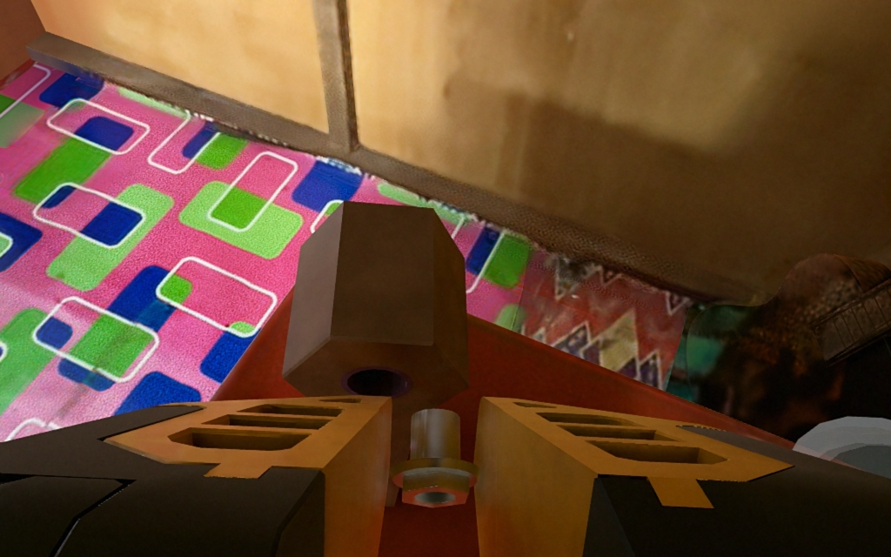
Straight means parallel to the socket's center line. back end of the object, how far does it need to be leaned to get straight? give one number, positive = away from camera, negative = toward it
-3°
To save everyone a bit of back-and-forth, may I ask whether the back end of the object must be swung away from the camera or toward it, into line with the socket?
Toward
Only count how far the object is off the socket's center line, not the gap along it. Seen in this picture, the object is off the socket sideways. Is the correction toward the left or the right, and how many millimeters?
Toward the left, 9.9 mm
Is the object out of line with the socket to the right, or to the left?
right
